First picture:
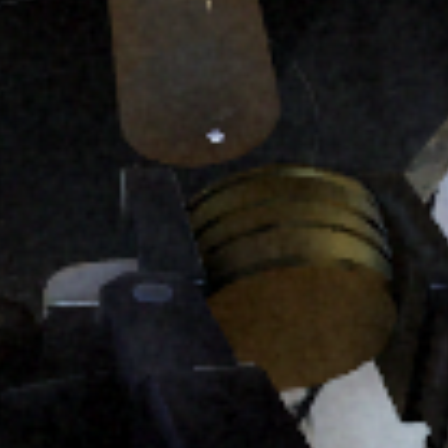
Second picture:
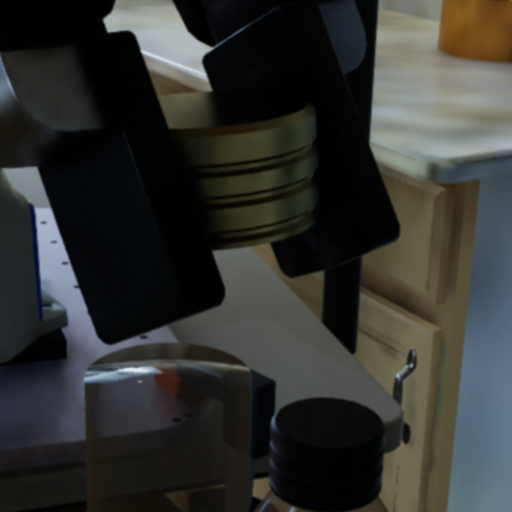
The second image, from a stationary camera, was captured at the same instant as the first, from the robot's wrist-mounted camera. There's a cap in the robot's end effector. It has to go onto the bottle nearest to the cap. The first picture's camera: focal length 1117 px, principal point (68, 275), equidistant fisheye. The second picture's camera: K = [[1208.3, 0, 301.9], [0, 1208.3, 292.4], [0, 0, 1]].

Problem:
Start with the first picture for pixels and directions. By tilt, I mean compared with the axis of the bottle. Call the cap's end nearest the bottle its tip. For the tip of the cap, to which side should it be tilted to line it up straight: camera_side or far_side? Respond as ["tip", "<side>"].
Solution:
["tip", "camera_side"]
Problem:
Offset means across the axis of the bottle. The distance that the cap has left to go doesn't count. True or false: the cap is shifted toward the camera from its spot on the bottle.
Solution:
False
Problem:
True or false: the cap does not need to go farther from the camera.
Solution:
True
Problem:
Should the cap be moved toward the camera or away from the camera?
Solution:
toward the camera
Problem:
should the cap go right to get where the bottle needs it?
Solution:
no
